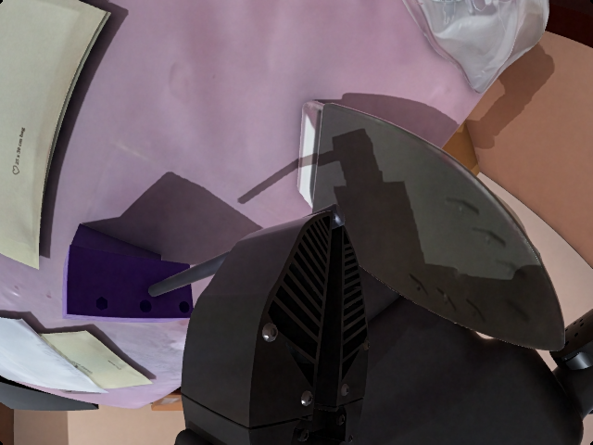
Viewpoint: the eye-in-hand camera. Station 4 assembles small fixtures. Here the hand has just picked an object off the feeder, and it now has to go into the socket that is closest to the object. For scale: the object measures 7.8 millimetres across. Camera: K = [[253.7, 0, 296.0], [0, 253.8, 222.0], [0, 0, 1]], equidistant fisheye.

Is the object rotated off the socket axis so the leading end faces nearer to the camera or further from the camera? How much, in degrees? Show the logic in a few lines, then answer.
If it were straight, the object would be seen about 25° from end-on
It's seen about 26° from end-on
Its rear end leans 26 - 25 = 1° further from the camera, so its leading end points nearer to the camera
Final answer: 1° nearer
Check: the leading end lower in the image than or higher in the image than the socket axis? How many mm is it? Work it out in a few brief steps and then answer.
Leading end at (152, 291), socket at (145, 306)
Gap along the axis ≈ 8.9 mm
Pushed straight in, it lands at (148, 292)
Its miss has a component of 11.7 px toward the top of the picture
Scale that way ≈ 1.41 px/mm
Offset = 11.7 / 1.41 = 8.3 mm
Final answer: 8.3 mm higher
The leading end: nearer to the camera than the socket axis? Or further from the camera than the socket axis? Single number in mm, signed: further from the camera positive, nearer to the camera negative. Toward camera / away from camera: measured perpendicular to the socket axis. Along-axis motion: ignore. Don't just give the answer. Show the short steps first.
Leading end at (152, 291), socket at (145, 306)
Gap along the axis ≈ 8.9 mm
Pushed straight in, it lands at (148, 292)
Its miss has a component of 7.1 px further from the camera
Scale that way ≈ 1.21 px/mm
Offset = 7.1 / 1.21 = 5.9 mm
Final answer: +5.9
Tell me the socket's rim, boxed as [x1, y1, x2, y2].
[139, 299, 151, 312]
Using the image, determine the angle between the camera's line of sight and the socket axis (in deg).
22
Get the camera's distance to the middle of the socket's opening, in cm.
19.2 cm
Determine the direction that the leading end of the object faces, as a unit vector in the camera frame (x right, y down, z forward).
[-0.81, 0.36, 0.47]
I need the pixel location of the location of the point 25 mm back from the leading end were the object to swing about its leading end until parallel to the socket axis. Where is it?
(167, 284)
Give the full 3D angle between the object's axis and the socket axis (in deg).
1
